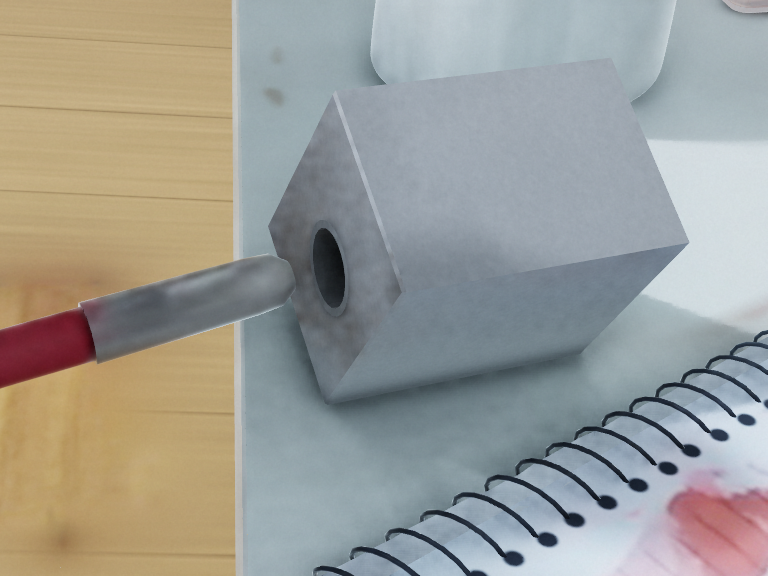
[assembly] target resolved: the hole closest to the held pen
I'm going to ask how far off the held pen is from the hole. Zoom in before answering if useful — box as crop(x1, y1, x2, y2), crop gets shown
crop(60, 150, 350, 440)
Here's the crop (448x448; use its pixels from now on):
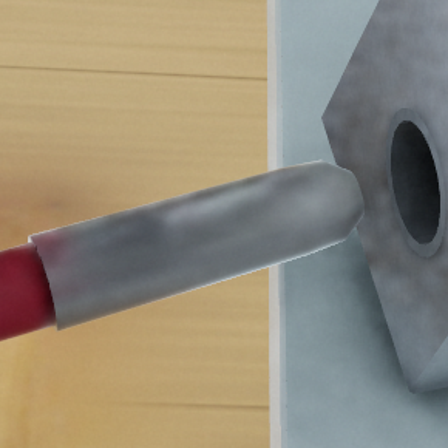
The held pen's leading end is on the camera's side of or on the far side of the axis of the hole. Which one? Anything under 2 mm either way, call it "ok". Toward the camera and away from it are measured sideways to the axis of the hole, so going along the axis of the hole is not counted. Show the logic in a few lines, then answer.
Leading end at (359, 192), hole at (415, 182)
Gap along the axis ≈ 7.2 mm
Pushed straight in, it lands at (413, 183)
Its miss has a component of 1.7 px away from the camera
Scale that way ≈ 2.9 px/mm
Offset = 1.7 / 2.9 = 0.6 mm
Answer: ok
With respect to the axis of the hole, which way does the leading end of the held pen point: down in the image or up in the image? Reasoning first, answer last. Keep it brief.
Leading end at (359, 192)
30 mm back along its center line: (128, 259)
If it were straight, that would be at (126, 231)
The difference has a component of 28.0 px down in the image
At about 8.33 px/mm, that's 28.0 / 8.33 = 3.4 mm
Its back end leans asin(3.4 / 30) = 7° that way, so its leading end points up in the image
Answer: up
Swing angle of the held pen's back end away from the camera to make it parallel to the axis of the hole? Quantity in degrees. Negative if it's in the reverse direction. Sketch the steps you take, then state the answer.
If it were straight, the held pen would be seen about 70° from end-on
It's seen about 75° from end-on
Its back end leans 75 - 70 = 5° away from the camera, so its leading end points towards the camera
Answer: -5
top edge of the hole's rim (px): (404, 120)
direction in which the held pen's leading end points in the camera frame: [0.91, -0.27, 0.30]
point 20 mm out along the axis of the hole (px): (264, 207)
